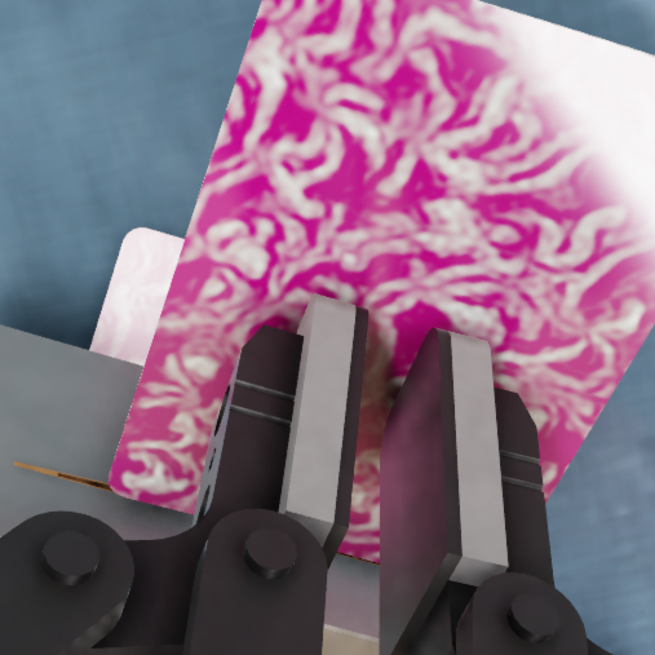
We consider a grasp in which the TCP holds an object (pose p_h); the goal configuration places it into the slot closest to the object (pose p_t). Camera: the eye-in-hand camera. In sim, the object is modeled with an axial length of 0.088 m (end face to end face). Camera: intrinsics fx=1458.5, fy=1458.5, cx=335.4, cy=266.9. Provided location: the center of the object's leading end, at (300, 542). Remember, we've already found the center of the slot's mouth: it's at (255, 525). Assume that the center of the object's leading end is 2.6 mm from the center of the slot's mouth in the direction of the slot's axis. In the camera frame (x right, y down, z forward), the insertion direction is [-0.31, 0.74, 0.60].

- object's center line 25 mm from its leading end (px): (355, 424)
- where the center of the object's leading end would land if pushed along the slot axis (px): (295, 553)
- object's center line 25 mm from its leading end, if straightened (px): (357, 423)

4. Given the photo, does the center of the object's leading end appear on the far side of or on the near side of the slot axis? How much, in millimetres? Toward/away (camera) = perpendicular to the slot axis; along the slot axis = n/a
near side, 2 mm

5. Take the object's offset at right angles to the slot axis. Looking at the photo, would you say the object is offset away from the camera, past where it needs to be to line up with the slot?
No

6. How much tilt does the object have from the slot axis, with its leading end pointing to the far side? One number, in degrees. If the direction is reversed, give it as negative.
1

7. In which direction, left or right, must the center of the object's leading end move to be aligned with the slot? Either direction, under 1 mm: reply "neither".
left

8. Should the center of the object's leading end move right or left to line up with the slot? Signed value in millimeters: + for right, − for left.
-7
